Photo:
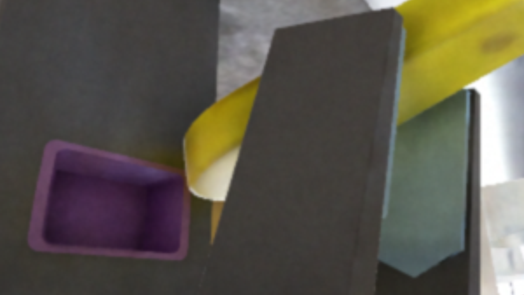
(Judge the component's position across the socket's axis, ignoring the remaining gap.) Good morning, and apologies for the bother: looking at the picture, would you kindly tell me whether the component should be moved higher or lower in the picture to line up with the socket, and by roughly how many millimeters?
Lower, by 0.7 mm
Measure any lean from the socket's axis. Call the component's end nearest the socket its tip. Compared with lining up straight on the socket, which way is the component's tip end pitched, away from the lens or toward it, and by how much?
Toward the lens, 6°
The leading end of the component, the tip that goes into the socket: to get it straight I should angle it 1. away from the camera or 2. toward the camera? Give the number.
1
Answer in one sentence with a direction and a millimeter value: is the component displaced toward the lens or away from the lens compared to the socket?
It is displaced 22.9 mm away from the lens.
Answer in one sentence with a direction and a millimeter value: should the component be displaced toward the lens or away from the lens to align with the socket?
It should be displaced 22.9 mm toward the lens.
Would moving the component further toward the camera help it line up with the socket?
Yes
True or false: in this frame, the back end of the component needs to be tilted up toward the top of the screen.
False
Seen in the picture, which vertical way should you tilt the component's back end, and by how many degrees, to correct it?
Down, 10°
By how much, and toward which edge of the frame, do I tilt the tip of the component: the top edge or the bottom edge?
10° toward the top edge
